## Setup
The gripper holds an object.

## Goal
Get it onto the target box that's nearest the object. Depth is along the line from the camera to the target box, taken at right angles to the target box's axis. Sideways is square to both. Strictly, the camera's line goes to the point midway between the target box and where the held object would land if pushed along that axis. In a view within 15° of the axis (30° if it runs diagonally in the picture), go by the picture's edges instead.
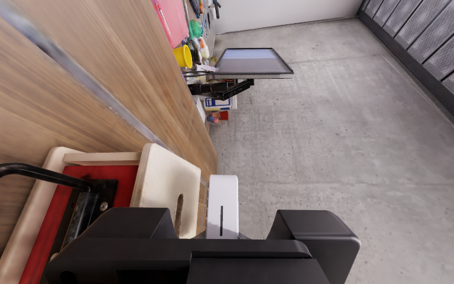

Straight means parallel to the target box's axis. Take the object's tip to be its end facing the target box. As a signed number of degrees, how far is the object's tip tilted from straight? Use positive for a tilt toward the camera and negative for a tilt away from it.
+10°

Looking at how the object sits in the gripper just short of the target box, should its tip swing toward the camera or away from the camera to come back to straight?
Its tip should swing 10° away from the camera.

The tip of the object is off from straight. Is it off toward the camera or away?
toward

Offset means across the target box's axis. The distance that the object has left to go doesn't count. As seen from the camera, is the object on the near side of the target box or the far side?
near

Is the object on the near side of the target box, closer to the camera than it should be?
Yes

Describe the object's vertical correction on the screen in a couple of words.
Move it down

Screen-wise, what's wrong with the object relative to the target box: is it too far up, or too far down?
It's too far up on the screen.
